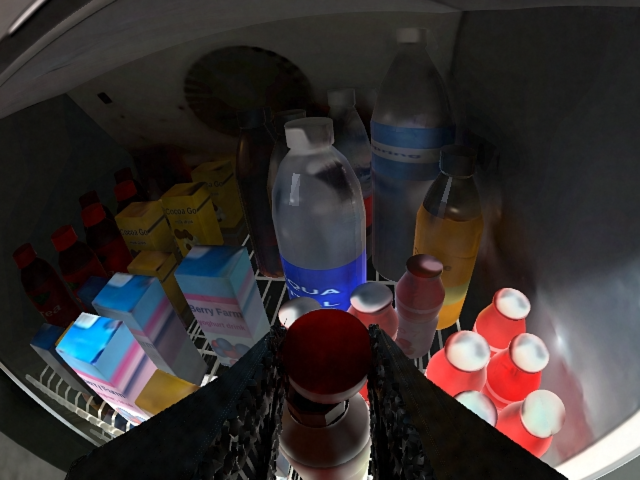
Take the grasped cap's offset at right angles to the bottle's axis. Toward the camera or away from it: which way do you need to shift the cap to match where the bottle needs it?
Toward
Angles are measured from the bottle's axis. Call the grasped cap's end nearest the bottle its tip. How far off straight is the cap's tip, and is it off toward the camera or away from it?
19°, away from the camera
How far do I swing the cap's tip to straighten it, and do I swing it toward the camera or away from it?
19°, toward the camera
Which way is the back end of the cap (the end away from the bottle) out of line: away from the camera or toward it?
Toward it
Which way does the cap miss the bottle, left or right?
right
